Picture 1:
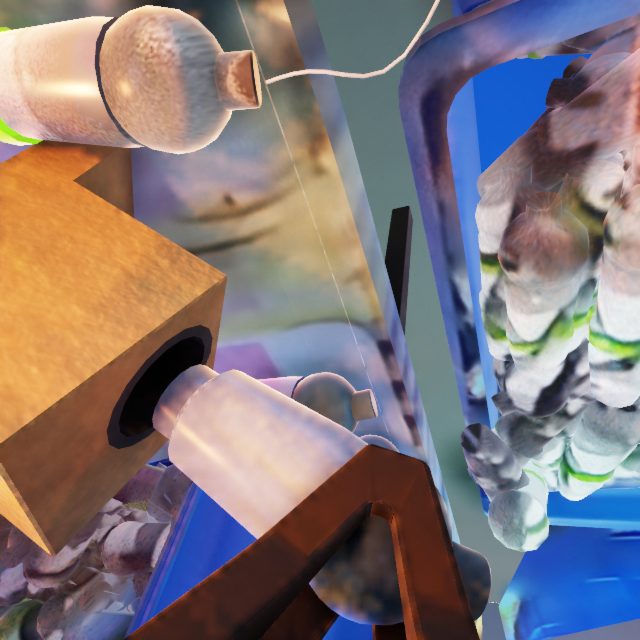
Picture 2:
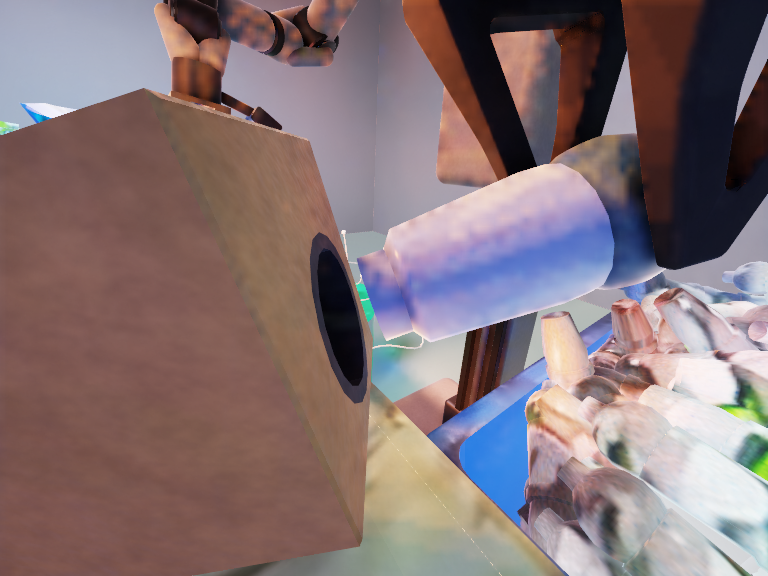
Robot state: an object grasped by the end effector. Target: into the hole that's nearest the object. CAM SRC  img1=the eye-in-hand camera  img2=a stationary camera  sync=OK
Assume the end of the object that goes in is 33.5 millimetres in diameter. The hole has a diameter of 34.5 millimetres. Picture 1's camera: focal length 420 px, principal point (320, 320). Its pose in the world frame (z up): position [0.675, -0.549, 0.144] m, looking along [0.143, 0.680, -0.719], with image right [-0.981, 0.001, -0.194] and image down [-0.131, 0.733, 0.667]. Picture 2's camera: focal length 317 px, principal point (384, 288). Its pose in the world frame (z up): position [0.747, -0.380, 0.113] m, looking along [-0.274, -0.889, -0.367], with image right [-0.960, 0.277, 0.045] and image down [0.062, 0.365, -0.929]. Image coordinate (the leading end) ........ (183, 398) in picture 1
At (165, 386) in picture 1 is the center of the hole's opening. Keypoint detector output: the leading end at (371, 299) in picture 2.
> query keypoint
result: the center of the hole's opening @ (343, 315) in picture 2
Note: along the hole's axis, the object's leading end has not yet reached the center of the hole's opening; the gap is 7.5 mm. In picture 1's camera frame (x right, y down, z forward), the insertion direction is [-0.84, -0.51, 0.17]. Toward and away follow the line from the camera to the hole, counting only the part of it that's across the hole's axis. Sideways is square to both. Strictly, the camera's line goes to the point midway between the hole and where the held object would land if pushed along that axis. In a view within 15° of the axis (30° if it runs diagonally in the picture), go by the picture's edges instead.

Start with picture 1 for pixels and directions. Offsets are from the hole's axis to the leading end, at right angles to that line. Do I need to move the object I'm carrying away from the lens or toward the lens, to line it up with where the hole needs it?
I need to move it away from the lens.
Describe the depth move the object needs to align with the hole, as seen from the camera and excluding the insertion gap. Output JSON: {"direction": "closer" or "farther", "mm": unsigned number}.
{"direction": "farther", "mm": 3.0}
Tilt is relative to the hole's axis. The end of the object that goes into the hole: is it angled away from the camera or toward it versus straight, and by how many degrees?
Away from the camera, 8°
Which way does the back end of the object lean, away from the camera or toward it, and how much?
Toward the camera, 8 degrees.
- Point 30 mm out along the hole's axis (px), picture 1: (248, 443)
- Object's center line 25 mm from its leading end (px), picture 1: (251, 446)
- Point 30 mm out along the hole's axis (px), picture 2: (463, 286)
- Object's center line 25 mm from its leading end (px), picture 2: (464, 265)
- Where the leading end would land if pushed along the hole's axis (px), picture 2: (343, 306)
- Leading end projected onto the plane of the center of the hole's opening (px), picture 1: (162, 383)
